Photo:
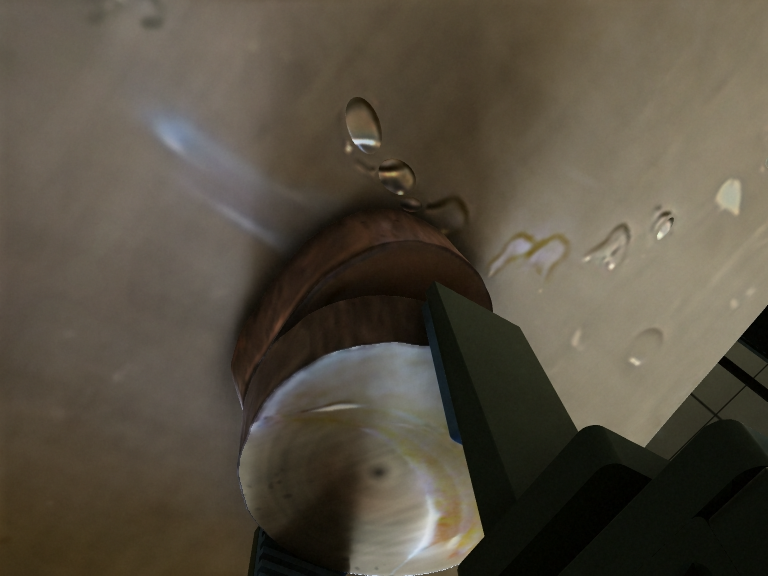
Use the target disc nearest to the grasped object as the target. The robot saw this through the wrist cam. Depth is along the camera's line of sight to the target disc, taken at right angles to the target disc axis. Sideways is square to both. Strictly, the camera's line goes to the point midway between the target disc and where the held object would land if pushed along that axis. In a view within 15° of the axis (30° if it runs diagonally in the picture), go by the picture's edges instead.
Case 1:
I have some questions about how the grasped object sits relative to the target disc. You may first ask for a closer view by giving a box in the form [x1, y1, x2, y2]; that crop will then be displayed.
[130, 106, 600, 576]
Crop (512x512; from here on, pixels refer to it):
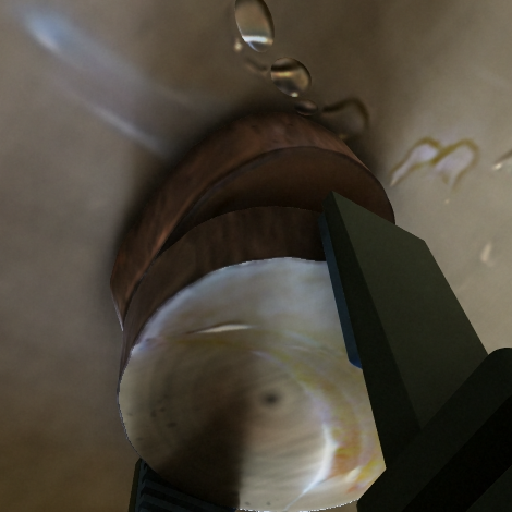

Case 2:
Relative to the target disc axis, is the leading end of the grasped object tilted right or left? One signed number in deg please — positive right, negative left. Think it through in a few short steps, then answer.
Leading end at [279, 341]
10 mm back along its center line: [281, 371]
If it were straight, that would be at [294, 369]
The difference has a component of 12.1 px left
At about 4.53 px/mm, that's 12.1 / 4.53 = 2.7 mm
Its rear end leans asin(2.7 / 10) = 16° that way, so its leading end points right
Final answer: 16

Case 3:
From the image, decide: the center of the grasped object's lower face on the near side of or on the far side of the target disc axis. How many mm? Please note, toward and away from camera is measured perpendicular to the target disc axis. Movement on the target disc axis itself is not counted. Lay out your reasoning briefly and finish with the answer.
Leading end at [279, 341], target disc at [263, 277]
Gap along the axis ≈ 10.8 mm
Pushed straight on, it lands at [265, 313]
Its miss has a component of 33.0 px to the far side
Scale that way ≈ 3.18 px/mm
Offset = 33.0 / 3.18 = 10.4 mm
Final answer: far side, 10.4 mm

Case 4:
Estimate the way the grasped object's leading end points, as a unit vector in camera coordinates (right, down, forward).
[-0.04, -0.50, 0.86]

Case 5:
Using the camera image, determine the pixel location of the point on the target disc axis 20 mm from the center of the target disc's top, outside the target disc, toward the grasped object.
[291, 328]

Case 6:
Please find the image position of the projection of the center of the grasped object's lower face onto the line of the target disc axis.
[277, 303]
